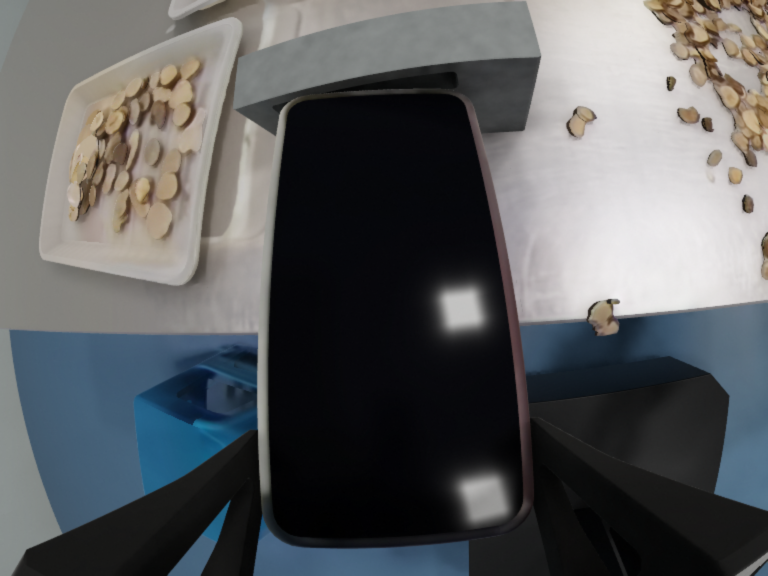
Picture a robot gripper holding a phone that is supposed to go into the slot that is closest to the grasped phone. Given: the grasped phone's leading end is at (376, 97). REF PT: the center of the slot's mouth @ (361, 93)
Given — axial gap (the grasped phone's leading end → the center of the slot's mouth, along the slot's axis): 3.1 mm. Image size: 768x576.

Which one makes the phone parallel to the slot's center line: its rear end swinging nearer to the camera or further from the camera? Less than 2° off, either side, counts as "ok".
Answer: Further
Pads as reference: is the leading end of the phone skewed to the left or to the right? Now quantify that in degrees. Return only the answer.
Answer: Left, 0.6°
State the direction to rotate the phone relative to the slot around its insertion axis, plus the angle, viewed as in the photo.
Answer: counterclockwise, 15.3°
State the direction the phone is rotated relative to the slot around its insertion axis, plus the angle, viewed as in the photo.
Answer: clockwise, 15.3°
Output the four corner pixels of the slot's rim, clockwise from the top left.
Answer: (270, 106), (456, 71), (459, 88), (285, 118)
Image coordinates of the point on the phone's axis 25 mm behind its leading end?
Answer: (378, 139)
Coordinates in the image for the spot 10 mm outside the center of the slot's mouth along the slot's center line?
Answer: (362, 113)
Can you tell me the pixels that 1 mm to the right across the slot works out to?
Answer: 2.3
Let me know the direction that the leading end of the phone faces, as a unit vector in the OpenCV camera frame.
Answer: [-0.05, -0.95, 0.32]
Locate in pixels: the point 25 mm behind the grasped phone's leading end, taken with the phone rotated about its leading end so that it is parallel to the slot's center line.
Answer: (378, 149)
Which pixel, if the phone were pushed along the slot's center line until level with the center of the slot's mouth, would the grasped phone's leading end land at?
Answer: (375, 91)
